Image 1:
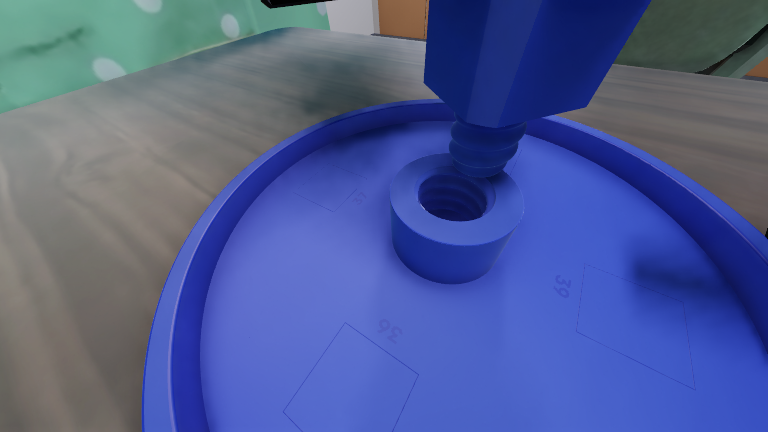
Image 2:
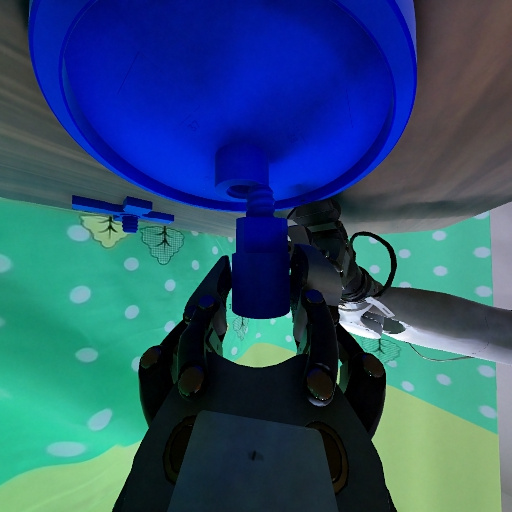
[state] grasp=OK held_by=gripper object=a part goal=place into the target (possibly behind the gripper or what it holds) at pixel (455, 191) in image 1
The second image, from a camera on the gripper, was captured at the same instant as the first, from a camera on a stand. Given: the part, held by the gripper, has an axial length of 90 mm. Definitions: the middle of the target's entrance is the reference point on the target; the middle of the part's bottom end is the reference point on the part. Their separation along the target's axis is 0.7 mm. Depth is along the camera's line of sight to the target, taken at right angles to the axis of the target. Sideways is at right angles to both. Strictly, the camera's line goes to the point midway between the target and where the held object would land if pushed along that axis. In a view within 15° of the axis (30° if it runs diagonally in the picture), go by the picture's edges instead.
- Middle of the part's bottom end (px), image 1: (476, 164)
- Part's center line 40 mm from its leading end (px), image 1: (518, 27)
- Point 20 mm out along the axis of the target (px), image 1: (467, 137)
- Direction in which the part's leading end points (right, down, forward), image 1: [0.05, 0.64, 0.77]
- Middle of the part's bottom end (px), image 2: (260, 189)
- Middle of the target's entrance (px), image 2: (242, 192)
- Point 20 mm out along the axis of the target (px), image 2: (242, 217)
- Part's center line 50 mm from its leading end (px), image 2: (260, 254)
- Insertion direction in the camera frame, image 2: [0.00, -1.00, 0.03]
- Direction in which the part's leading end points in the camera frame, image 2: [0.00, -1.00, 0.02]
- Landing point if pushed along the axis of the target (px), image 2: (260, 188)
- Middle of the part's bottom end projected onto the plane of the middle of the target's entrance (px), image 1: (475, 165)
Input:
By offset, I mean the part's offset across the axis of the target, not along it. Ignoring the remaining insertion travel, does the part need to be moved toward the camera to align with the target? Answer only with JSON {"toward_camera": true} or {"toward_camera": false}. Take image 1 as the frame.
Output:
{"toward_camera": true}
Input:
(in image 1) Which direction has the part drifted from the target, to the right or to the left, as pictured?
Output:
It has drifted to the right.
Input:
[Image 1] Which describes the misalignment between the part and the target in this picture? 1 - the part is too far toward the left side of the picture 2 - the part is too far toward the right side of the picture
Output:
2
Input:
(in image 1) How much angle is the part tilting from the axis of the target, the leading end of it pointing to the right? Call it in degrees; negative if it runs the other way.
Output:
-0.7
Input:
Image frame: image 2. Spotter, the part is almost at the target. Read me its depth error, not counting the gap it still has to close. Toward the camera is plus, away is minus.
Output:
+8.9 mm
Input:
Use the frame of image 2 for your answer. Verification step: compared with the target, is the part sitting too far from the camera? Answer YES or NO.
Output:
NO
